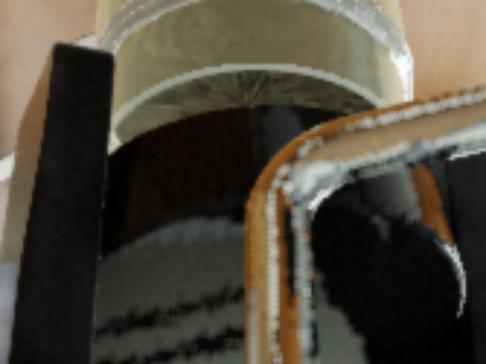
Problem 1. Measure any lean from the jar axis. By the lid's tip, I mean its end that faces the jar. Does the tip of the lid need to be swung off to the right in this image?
Yes.
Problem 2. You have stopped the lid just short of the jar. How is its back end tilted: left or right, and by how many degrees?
Right, 4°
